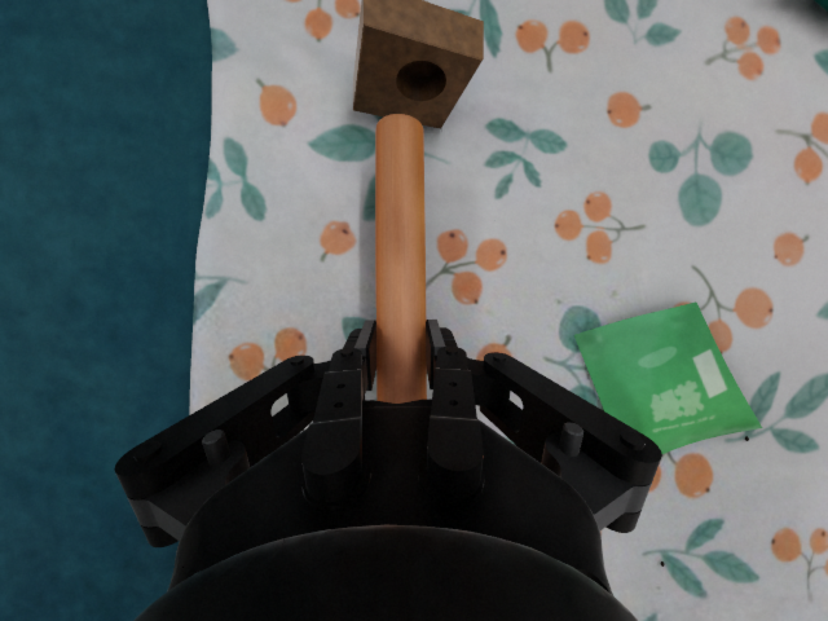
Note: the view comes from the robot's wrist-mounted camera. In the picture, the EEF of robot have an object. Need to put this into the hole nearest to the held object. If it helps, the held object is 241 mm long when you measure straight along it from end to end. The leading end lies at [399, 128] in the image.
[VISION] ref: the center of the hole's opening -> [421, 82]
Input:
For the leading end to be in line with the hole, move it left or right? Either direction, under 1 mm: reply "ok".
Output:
right
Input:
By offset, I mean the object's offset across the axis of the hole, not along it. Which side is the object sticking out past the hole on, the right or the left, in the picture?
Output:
left
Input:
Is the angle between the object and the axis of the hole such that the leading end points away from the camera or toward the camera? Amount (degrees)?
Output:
0°
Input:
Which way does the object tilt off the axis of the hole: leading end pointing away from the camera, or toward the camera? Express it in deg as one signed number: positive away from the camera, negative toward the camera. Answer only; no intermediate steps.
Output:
0
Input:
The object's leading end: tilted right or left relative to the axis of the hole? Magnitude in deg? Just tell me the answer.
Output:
left, 1°
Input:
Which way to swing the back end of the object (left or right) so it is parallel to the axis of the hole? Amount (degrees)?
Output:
left, 1°
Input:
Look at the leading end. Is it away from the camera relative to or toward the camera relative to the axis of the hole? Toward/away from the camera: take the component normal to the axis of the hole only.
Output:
away
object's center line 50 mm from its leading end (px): [400, 219]
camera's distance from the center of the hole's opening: 19.9 cm
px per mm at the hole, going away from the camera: 1.5
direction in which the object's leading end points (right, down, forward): [-0.01, -1.00, 0.01]
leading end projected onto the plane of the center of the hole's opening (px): [399, 85]
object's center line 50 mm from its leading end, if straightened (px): [399, 218]
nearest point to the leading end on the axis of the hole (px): [421, 126]
